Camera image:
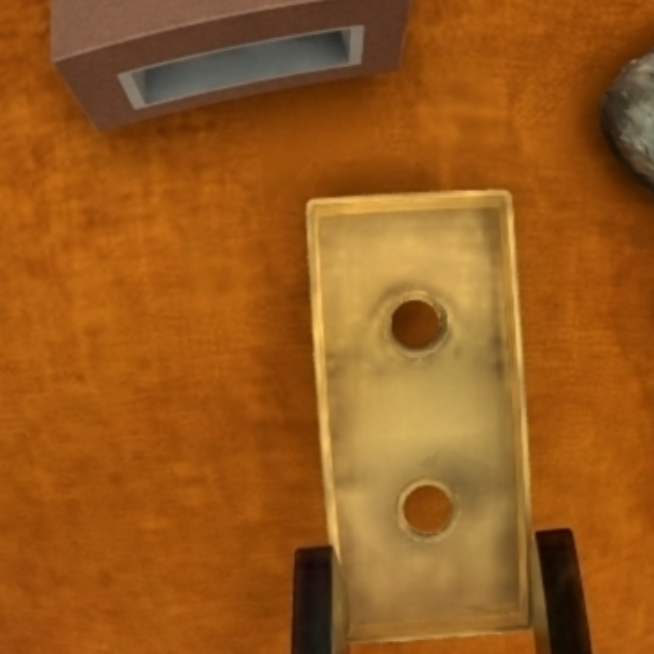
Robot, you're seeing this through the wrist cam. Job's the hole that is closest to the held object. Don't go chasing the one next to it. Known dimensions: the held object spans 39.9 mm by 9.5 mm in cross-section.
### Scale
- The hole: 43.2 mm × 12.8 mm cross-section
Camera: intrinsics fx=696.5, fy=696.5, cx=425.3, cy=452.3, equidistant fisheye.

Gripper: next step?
Swing the held object's back end 9 degrees to the right and 5 degrees toward the viewer, pivoting on its leading end. Roll it 5 degrees clockwise, as seen from its back end. Shift the held object 26.7 mm to the left and 11.5 mm toward the viewer. Then slide it straight in.
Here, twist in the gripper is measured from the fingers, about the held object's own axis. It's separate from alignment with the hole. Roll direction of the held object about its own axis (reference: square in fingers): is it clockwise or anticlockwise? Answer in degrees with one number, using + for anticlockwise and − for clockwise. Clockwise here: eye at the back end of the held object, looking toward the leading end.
-3
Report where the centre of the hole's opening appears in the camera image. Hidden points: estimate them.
(243, 65)
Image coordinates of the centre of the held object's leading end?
(408, 199)
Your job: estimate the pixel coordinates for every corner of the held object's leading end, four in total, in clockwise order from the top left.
(305, 199), (511, 189), (503, 202), (311, 212)
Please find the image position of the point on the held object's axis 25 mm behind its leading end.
(415, 322)
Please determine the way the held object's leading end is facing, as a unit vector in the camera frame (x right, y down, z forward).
[-0.06, -1.00, -0.07]
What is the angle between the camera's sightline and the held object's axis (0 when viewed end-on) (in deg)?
73
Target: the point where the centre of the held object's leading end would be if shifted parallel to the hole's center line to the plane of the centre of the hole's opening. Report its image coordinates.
(376, 66)
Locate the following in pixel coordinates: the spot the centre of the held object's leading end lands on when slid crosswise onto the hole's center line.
(266, 207)
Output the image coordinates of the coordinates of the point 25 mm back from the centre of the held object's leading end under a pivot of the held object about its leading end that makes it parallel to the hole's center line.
(436, 317)
